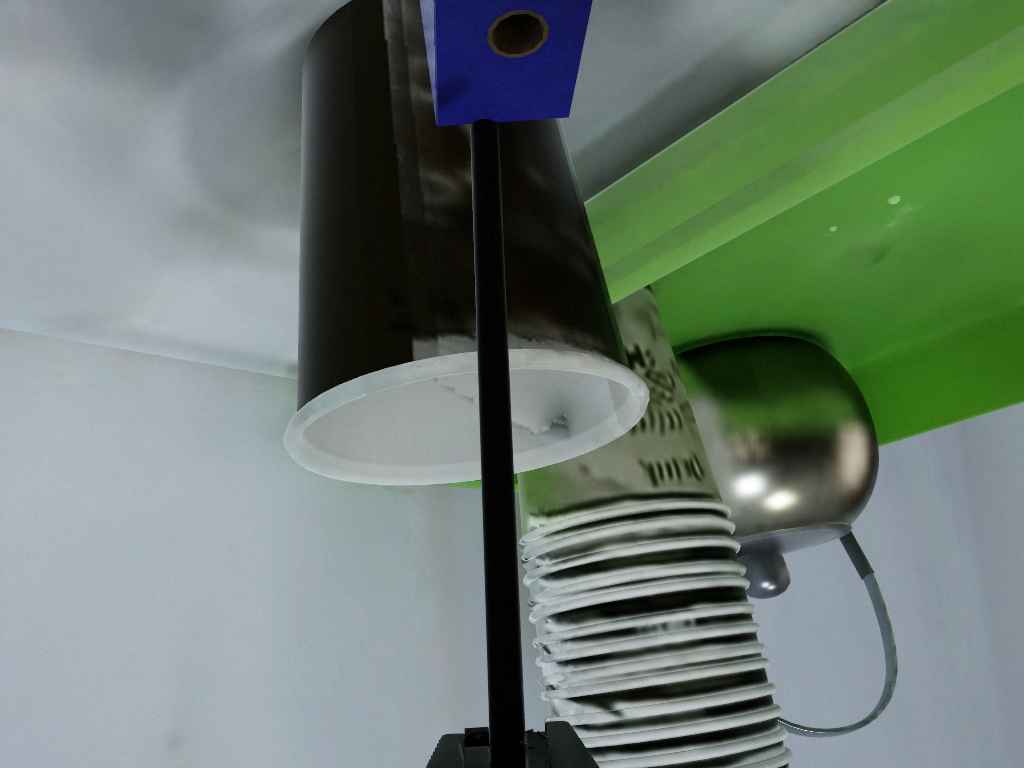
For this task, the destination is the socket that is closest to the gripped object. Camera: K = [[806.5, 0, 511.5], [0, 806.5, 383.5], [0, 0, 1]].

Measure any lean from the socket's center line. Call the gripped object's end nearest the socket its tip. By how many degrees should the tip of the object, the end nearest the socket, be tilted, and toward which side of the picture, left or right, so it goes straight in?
6° to the left
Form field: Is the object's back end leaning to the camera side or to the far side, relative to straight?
The back end leans 2° to the far side.
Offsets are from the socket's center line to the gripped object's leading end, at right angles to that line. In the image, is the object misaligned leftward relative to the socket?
Yes
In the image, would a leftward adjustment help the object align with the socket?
No
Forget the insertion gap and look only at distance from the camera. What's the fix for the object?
Move it toward the camera.
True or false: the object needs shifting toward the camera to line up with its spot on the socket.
True
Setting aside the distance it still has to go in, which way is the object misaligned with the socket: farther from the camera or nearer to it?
Farther
